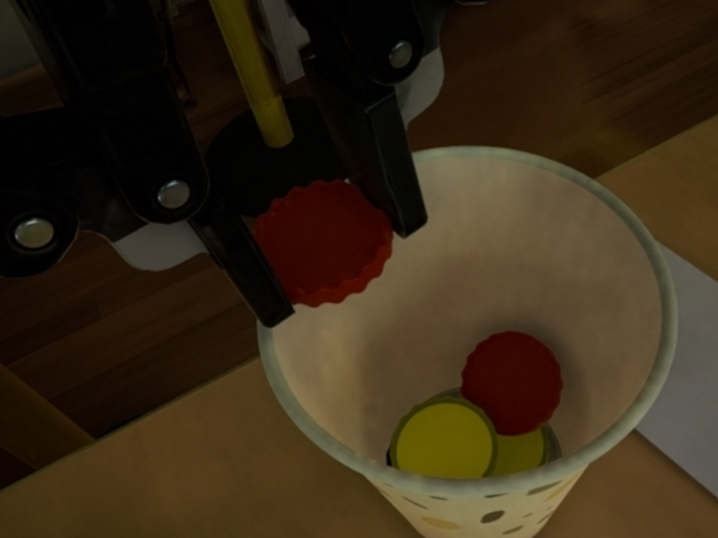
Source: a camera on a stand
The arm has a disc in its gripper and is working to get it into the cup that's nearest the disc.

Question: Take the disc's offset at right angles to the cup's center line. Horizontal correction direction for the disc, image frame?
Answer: right

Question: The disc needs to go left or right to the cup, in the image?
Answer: Right

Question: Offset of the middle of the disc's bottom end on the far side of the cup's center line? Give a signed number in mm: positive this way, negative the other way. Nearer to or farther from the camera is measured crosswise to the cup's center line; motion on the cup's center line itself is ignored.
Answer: 16.8

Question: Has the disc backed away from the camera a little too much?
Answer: Yes

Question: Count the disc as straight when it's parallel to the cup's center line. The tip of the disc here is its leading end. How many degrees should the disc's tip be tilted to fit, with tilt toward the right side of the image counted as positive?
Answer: -5°

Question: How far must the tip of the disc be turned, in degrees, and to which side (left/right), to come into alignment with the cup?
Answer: 5 degrees, left
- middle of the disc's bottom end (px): x=325, y=249
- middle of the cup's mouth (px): x=462, y=288
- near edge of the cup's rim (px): x=512, y=474
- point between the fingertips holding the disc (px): x=329, y=252
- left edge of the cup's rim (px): x=268, y=327
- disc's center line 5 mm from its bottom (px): x=319, y=235
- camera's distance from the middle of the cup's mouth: 14.3 cm
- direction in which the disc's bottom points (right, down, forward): [0.16, 0.55, 0.82]
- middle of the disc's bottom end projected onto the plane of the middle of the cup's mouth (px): x=326, y=253
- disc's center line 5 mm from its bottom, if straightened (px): x=321, y=235
